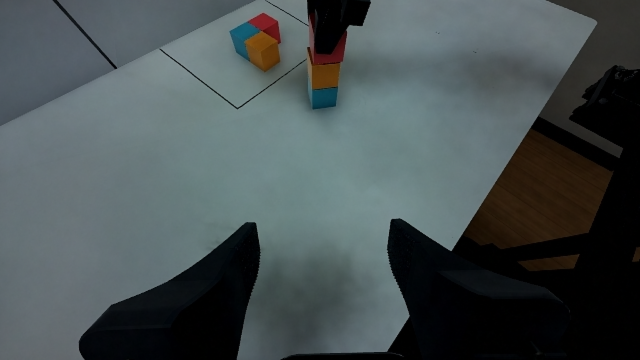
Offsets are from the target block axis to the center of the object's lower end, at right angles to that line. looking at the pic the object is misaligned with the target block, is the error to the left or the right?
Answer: to the right

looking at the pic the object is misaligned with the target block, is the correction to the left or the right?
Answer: to the left

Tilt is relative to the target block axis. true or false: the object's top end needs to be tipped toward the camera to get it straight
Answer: false
